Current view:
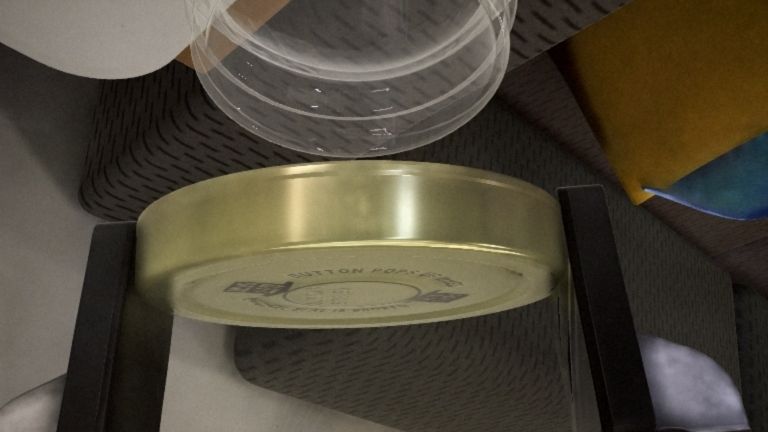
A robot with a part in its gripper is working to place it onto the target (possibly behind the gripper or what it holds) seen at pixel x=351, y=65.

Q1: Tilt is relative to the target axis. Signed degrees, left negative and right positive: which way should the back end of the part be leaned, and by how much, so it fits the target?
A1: -2°
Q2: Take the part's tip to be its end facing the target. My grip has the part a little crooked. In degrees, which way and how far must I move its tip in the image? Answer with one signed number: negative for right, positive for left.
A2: -2°
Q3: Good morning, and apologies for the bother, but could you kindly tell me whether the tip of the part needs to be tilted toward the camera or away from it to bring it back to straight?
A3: Away
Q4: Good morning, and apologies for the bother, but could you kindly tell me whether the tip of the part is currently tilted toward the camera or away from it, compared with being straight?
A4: Toward
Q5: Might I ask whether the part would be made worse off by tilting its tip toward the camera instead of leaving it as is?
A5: Yes
